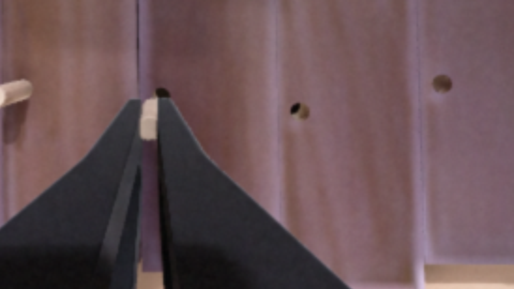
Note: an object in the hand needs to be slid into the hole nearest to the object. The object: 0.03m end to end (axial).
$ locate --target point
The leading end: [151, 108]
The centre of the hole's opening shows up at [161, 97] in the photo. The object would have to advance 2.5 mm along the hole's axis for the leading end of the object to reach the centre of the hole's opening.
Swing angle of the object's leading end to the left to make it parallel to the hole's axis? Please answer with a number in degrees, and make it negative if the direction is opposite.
-4
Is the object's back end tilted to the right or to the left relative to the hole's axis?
right
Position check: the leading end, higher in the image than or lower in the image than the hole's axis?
lower
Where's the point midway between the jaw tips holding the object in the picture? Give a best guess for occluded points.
[150, 118]
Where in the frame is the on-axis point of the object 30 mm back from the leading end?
[149, 128]
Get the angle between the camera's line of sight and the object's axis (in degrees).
9°
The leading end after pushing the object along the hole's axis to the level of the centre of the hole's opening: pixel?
[152, 106]
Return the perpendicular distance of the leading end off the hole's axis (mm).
3.7 mm
